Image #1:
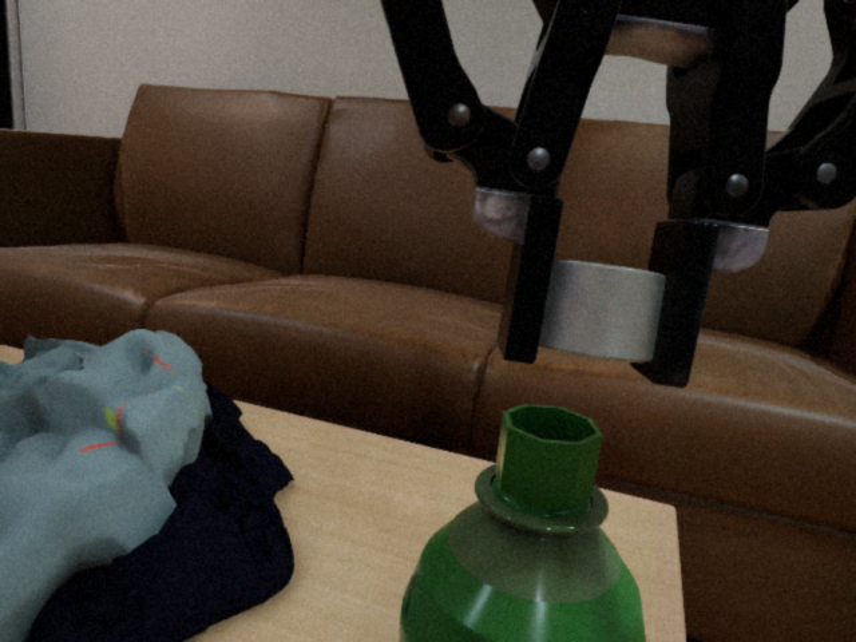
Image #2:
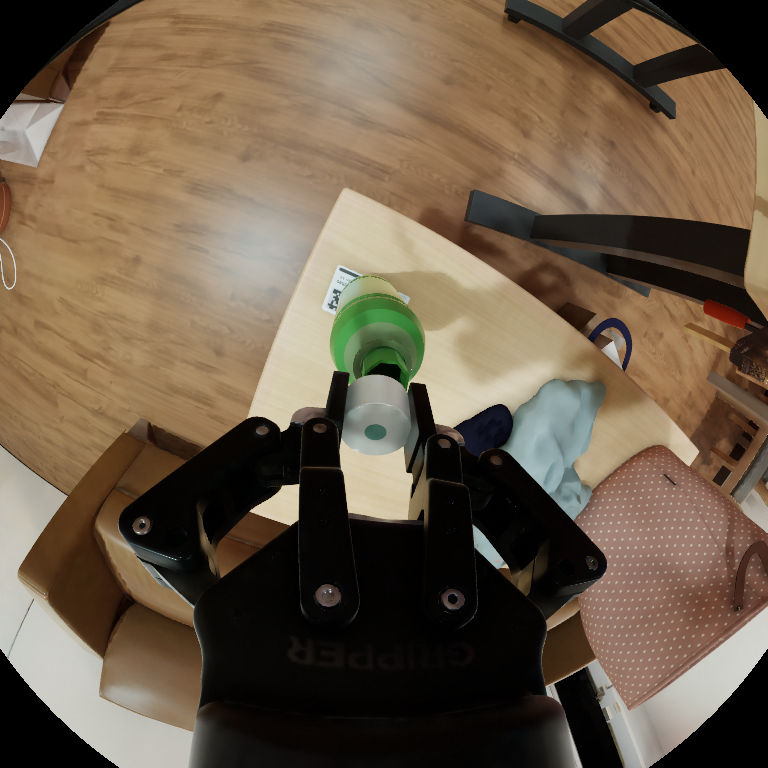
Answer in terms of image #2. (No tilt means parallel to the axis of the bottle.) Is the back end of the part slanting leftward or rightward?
It slants leftward.
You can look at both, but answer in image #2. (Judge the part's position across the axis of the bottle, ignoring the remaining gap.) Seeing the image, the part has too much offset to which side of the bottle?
The left
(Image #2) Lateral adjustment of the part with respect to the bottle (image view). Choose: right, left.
Right
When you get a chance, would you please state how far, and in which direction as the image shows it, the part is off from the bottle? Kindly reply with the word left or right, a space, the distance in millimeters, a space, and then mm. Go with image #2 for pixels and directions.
left 7 mm
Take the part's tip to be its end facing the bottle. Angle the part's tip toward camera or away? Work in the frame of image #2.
away
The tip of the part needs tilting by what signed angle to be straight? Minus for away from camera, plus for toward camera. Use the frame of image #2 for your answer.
-9.0°
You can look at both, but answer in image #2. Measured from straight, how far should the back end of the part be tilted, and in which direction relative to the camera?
9.0°, toward the camera
